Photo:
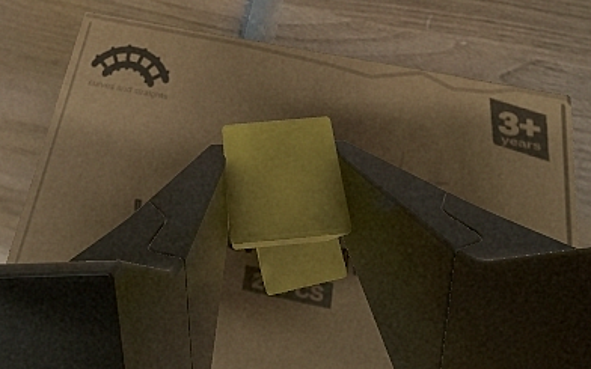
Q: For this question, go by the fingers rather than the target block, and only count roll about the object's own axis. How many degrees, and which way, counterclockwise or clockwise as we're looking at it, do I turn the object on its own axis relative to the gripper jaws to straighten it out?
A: 3 degrees clockwise
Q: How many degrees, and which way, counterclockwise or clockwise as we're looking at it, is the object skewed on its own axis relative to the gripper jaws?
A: 3 degrees counterclockwise
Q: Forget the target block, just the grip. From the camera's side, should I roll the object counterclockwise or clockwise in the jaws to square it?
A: clockwise
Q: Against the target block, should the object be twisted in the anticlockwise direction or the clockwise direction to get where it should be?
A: anticlockwise
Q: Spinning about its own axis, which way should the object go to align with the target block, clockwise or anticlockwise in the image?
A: It should go anticlockwise.
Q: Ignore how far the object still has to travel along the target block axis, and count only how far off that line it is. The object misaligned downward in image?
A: No
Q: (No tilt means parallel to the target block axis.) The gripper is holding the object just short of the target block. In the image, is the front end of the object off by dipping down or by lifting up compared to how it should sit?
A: down
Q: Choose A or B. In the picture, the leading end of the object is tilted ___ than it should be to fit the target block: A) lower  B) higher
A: A
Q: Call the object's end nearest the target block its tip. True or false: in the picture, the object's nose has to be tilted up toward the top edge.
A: True
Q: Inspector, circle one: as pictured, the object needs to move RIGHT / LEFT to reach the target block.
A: Right
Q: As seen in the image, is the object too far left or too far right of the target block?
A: Too far left
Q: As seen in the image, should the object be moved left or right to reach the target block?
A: Right
